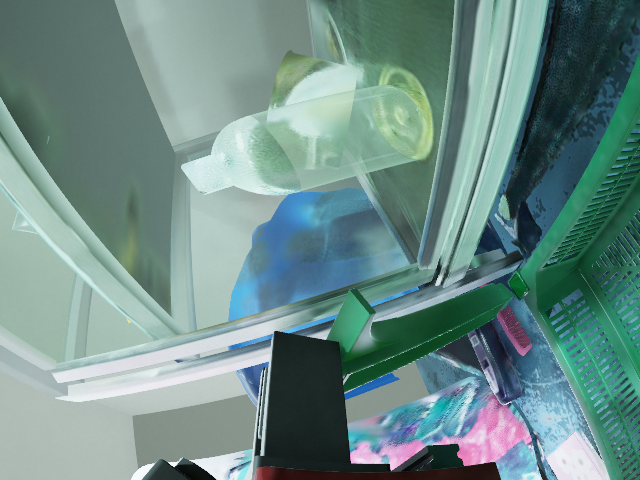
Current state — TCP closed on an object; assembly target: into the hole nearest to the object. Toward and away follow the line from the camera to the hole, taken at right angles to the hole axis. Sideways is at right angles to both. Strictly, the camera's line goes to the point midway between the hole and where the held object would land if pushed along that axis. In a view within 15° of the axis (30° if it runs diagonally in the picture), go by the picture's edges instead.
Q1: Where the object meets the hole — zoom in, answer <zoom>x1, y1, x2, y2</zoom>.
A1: <zoom>430, 240, 550, 360</zoom>
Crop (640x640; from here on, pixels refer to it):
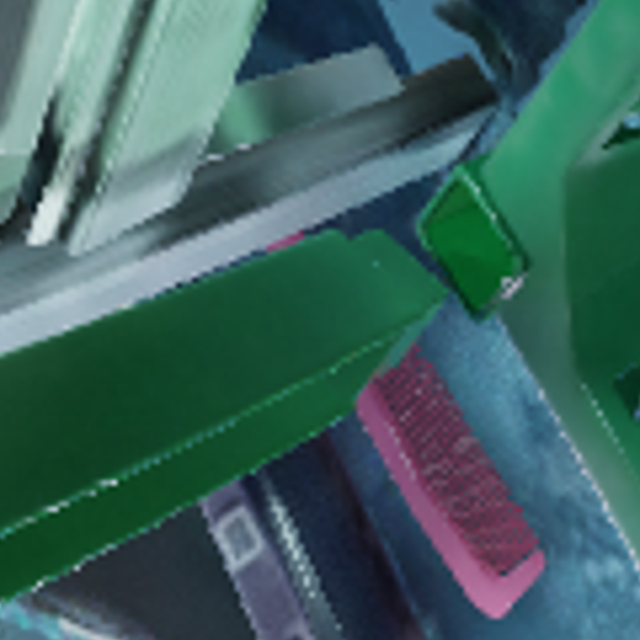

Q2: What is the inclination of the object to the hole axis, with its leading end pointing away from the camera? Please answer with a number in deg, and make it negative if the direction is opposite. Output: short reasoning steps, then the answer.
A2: If it were straight, the object would be seen about 57° from end-on
It's seen about 27° from end-on
Its tail end leans 57 - 27 = 30° closer to the camera, so its leading end points farther from the camera
=> 30

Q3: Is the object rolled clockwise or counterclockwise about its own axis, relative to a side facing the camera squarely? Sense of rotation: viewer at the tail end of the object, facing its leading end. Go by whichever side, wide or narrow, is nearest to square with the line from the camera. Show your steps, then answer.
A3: Across its leading end, its midline runs from (352, 262) to (424, 330)
Square to the camera, that would run from (367, 248) to (409, 343)
So it's rolled about 25° counterclockwise
=> Counterclockwise
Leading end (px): (388, 296)
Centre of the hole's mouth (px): (466, 247)
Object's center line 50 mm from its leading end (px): (242, 367)
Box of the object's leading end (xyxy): [325, 222, 454, 368]
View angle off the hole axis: 55 degrees
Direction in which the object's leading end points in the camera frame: [0.82, -0.07, 0.56]
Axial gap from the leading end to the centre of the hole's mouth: 18.5 mm
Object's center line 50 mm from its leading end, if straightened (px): (132, 412)
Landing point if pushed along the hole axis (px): (471, 255)
